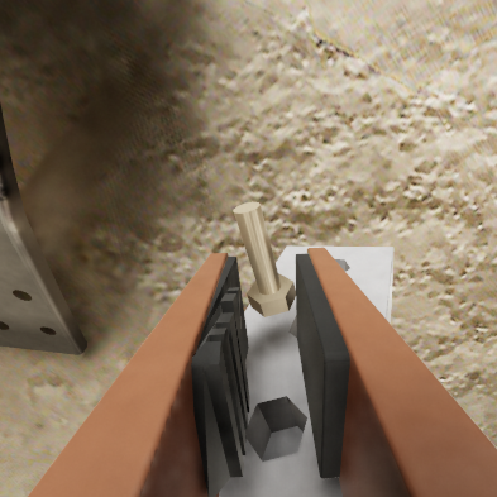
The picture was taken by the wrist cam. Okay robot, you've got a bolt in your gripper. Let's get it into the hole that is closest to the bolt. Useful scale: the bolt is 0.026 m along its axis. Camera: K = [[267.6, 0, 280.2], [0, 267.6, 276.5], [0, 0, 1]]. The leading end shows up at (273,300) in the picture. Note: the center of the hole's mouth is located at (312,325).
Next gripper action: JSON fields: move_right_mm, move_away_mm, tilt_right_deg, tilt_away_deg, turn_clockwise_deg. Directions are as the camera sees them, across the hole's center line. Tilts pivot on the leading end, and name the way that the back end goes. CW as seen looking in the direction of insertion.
{"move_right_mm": 8.8, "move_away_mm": 3.1, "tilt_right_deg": 0, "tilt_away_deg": -1, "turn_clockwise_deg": 0}
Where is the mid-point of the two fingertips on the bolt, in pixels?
(270,300)
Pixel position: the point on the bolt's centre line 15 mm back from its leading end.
(259,252)
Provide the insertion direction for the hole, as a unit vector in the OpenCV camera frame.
[0.21, 0.79, 0.57]
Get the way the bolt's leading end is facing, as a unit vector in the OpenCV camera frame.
[0.21, 0.80, 0.56]
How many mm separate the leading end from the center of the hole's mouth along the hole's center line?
16 mm
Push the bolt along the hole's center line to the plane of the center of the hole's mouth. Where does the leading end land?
(285,340)
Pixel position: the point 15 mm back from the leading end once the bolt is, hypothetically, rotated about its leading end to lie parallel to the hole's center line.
(259,252)
